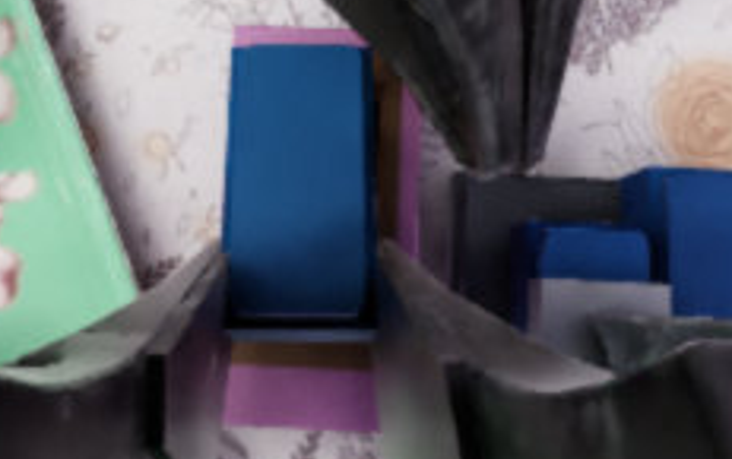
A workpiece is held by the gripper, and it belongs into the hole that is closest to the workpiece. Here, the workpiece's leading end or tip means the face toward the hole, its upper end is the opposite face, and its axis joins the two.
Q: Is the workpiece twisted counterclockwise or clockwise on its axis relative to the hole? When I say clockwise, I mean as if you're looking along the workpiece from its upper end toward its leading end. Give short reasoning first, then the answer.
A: Across its leading end, its midline runs from (235, 207) to (368, 207)
Matched to the hole, that would run from (236, 204) to (368, 210)
So it's rolled about 2° counterclockwise
=> counterclockwise
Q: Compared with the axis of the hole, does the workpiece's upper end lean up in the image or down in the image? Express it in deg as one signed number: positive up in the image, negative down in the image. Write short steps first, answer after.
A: Leading end at (302, 207)
20 mm back along its center line: (299, 176)
If it were straight, that would be at (300, 193)
The difference has a component of 16.8 px up in the image
At about 4.71 px/mm, that's 16.8 / 4.71 = 3.6 mm
Its upper end leans asin(3.6 / 20) = 10° that way, so its leading end points down in the image
=> 10
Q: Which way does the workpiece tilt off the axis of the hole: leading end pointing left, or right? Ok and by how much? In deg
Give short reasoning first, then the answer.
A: Leading end at (302, 207)
20 mm back along its center line: (299, 176)
If it were straight, that would be at (300, 193)
The difference has a component of 1.3 px left
At about 4.78 px/mm, that's 1.3 / 4.78 = 0.3 mm
Its upper end leans asin(0.3 / 20) = 1° that way, so its leading end points right
=> right, 1°
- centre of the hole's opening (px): (315, 204)
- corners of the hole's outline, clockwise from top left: (257, 77), (386, 83), (377, 338), (242, 331)
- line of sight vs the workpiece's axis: 19°
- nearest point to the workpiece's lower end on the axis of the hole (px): (316, 198)
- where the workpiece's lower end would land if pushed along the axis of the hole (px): (302, 212)
